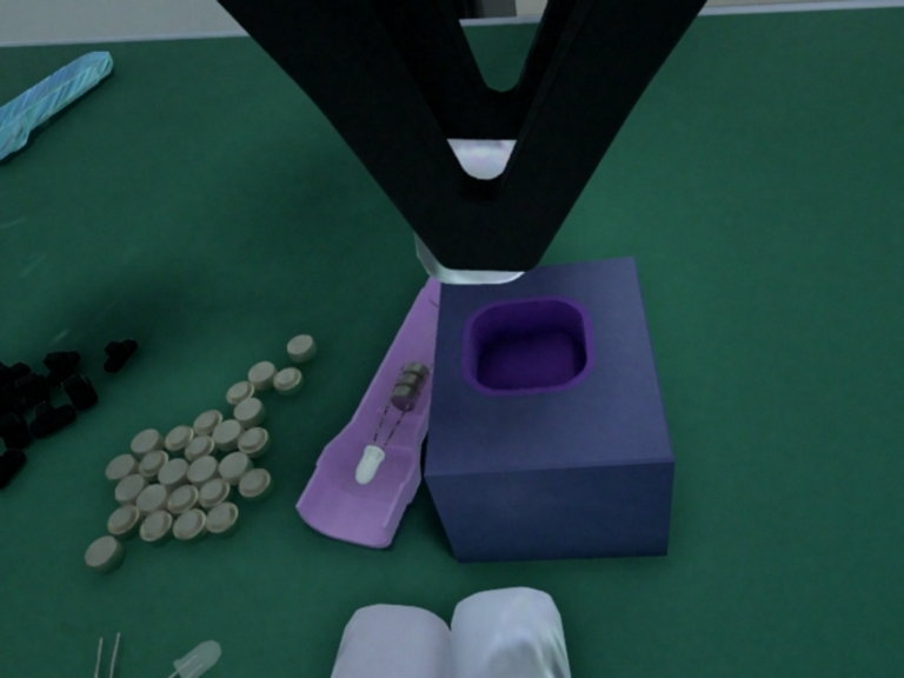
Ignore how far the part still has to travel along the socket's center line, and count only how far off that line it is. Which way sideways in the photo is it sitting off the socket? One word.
left
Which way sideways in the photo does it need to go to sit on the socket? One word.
right
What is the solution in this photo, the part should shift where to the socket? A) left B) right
B
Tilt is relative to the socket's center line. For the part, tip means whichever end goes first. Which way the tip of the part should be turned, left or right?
It should be turned to the right.
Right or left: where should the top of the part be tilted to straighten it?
left
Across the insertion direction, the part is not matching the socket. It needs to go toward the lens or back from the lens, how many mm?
Back from the lens, 1.9 mm.
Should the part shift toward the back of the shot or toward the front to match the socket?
Toward the back
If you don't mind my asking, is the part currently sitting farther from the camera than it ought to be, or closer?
closer
